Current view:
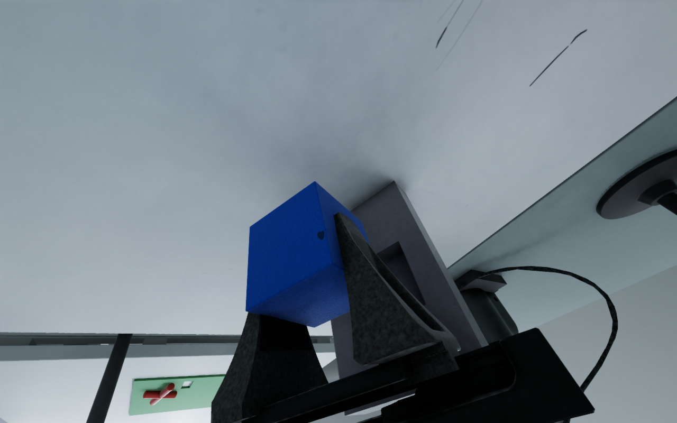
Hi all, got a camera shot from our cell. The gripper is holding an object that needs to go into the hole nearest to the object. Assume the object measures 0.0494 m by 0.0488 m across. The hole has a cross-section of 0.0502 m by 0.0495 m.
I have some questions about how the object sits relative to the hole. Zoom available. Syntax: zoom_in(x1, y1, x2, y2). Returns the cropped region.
zoom_in(260, 170, 510, 420)
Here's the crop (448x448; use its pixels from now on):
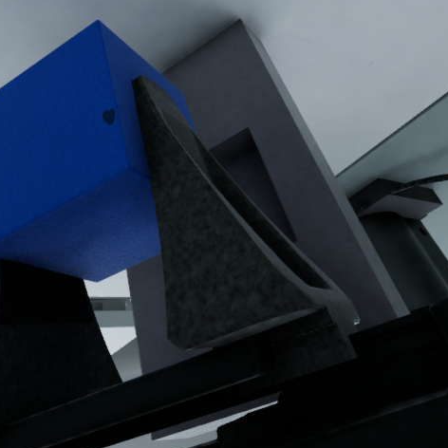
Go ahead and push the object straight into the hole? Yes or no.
No. Tilt the object's rear end 5° further from the camera, pivoting on its leading end. Shift the object 5 mm toward the top of the picture and 1 mm nearer to the camera. Then push it straight in.
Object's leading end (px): [143, 183]
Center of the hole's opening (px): [217, 206]
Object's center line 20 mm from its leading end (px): [107, 164]
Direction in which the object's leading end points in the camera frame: [0.56, 0.47, 0.68]
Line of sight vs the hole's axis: 35°
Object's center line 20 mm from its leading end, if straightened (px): [103, 163]
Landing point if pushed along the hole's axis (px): [211, 216]
